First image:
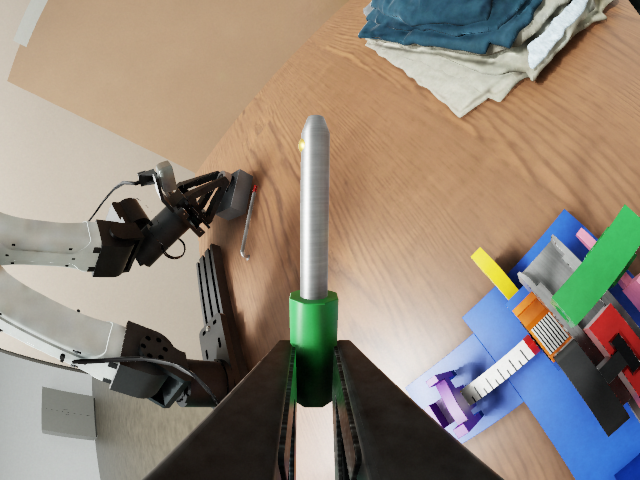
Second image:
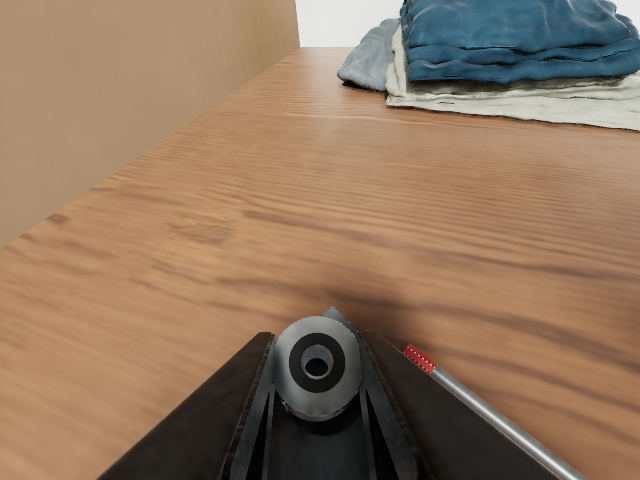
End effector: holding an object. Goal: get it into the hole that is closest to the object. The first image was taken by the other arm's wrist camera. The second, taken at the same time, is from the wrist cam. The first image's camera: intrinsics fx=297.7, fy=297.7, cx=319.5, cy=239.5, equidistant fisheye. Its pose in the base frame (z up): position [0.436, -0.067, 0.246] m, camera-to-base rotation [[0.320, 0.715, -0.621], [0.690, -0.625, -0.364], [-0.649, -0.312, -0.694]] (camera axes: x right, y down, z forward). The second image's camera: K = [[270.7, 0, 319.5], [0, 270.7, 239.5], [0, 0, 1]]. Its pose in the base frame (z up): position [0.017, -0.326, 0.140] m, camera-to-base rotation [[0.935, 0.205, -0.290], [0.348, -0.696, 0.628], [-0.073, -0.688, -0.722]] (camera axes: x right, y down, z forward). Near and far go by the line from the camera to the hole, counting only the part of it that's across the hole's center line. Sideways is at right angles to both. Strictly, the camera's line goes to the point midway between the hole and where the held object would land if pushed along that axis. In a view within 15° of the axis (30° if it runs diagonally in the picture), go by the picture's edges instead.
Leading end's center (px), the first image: [226, 180]
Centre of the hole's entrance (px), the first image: [229, 183]
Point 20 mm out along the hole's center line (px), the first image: [220, 179]
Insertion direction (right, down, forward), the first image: [0.65, 0.31, 0.69]
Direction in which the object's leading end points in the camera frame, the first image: [0.64, 0.19, 0.75]
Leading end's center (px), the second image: [316, 371]
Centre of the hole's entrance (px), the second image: [323, 384]
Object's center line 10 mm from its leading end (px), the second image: [316, 364]
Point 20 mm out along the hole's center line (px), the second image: [319, 364]
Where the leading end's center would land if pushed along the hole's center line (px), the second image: [317, 377]
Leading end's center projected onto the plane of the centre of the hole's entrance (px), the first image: [229, 182]
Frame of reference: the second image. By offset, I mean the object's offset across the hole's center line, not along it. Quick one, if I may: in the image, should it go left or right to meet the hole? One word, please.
right
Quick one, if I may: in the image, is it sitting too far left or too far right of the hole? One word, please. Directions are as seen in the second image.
left
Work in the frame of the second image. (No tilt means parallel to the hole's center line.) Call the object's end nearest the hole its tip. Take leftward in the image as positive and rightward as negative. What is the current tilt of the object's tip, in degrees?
4°
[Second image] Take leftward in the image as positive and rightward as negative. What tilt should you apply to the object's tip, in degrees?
-4°
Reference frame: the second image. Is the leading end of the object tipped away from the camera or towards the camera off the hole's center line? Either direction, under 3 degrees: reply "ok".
Away
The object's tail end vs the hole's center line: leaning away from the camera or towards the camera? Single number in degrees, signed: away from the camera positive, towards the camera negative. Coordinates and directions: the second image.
-6
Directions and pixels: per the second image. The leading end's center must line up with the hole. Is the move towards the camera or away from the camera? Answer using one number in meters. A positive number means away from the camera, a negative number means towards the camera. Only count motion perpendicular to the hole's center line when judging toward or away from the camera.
-0.003
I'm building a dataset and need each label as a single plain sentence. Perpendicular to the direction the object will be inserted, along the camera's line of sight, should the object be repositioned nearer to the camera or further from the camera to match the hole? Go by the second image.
It should be repositioned nearer to the camera.
